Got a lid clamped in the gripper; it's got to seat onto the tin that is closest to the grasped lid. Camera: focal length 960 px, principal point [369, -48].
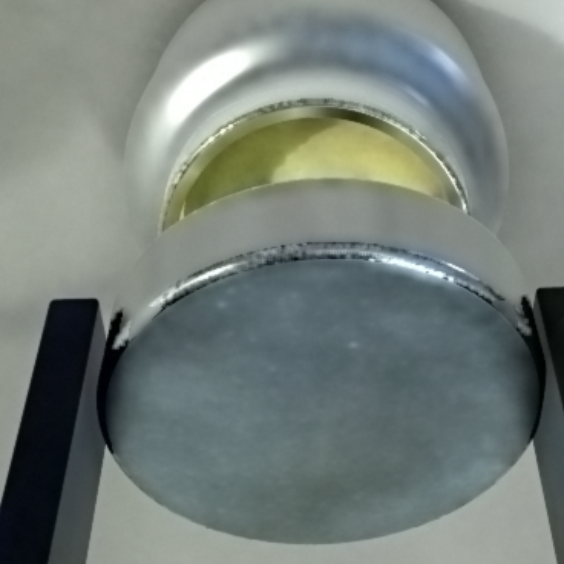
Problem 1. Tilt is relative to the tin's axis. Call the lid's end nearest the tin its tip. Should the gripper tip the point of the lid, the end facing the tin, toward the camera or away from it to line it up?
Away from it

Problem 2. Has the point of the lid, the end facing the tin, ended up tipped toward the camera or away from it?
Toward the camera

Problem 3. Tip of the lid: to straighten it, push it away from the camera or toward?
Away

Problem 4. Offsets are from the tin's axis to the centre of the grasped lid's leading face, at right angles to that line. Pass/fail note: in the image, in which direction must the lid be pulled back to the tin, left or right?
Left

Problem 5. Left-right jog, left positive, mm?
1.4 mm

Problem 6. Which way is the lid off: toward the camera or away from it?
Toward the camera, 4.5 mm.
